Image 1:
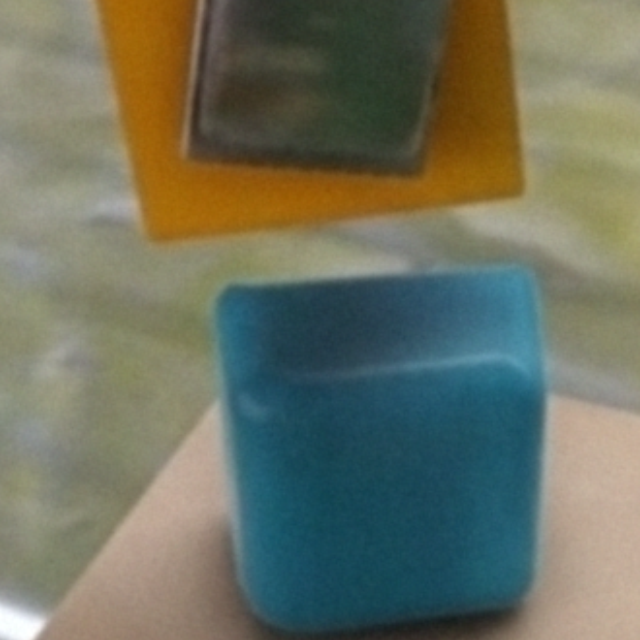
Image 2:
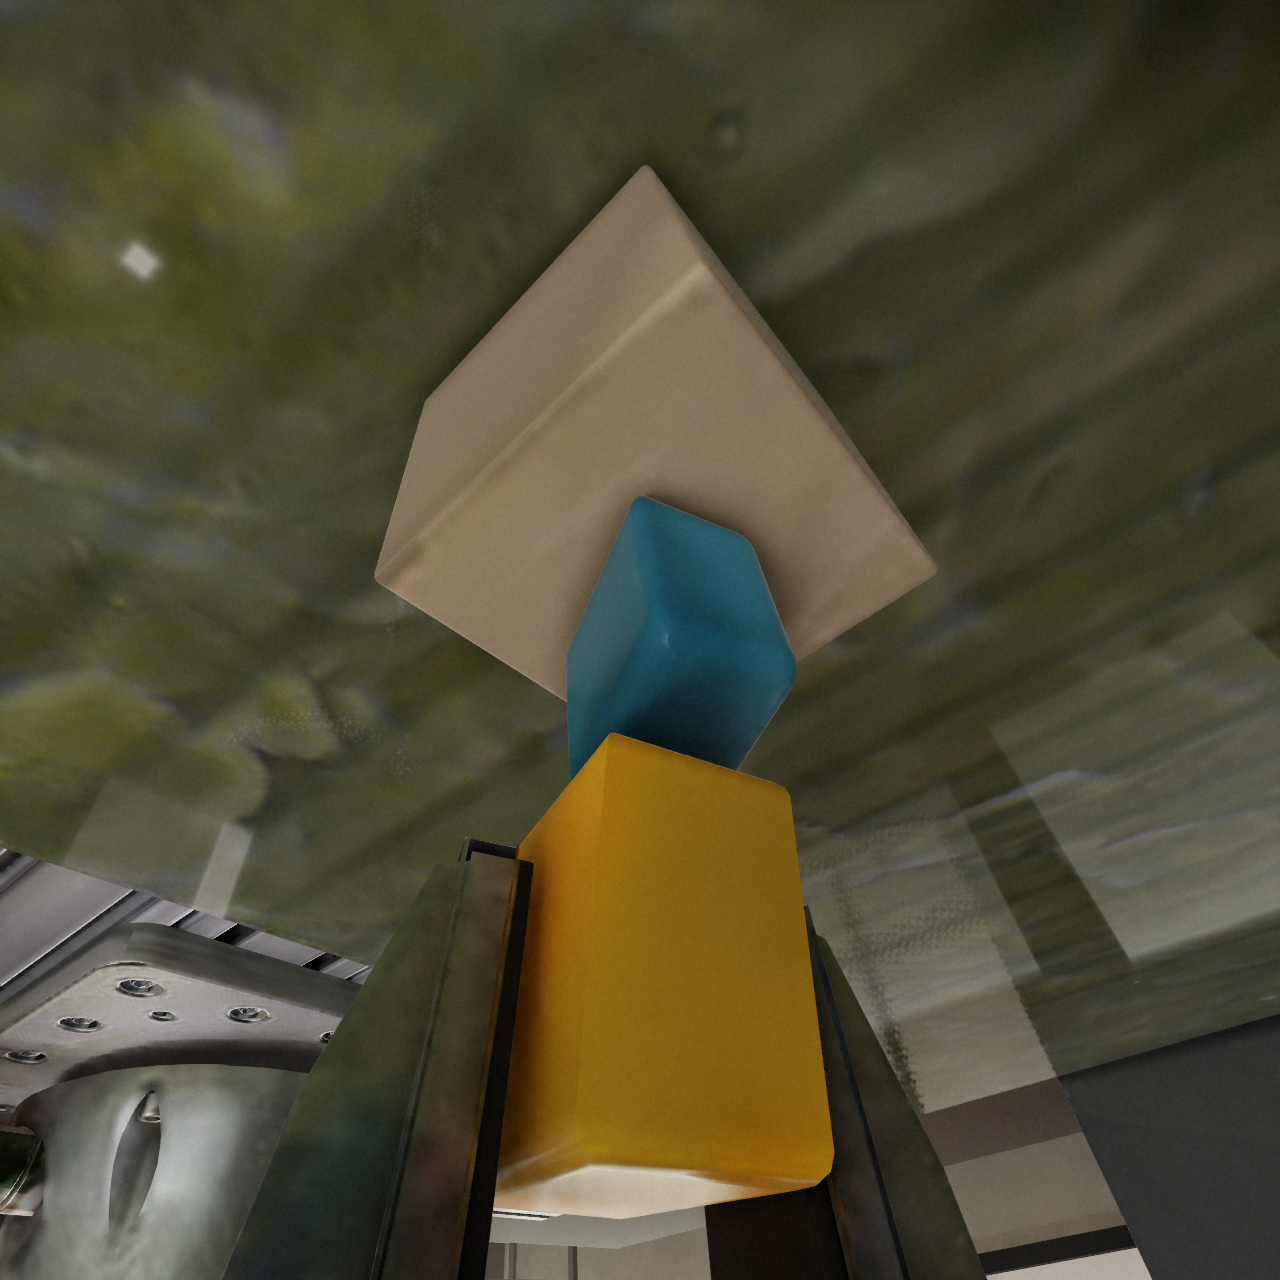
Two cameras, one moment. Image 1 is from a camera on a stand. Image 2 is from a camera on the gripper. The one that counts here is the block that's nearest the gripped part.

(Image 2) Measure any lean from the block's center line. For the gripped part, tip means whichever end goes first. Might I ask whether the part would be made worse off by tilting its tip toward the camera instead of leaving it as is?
Yes

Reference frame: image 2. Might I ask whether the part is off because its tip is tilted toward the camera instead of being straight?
Yes

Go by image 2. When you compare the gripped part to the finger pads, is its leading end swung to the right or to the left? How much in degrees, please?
Left, 1°

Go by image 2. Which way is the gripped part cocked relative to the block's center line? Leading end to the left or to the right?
Right

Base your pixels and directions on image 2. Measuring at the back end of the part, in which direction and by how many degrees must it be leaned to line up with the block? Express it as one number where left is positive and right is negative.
-8°

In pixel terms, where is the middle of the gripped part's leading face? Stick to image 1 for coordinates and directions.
(340, 179)

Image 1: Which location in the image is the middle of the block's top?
(385, 324)

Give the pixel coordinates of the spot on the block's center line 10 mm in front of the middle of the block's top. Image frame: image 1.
(384, 232)

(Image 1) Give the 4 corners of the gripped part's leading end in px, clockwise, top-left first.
(171, 155), (509, 113), (528, 205), (148, 253)

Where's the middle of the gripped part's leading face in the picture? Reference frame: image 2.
(625, 827)

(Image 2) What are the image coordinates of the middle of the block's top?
(687, 740)

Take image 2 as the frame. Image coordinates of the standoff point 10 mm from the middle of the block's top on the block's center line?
(701, 811)

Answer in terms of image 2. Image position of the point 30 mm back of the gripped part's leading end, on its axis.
(604, 1174)

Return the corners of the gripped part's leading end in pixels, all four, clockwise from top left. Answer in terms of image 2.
(600, 719), (787, 776), (642, 902), (495, 868)

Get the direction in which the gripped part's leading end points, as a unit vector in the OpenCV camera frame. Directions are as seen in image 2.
[0.04, -0.72, 0.69]

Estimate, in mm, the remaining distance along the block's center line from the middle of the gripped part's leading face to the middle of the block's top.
10.9 mm

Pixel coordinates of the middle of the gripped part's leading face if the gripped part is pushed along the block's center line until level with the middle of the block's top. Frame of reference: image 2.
(617, 747)

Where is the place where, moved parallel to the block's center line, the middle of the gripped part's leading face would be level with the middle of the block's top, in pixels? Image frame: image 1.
(343, 276)
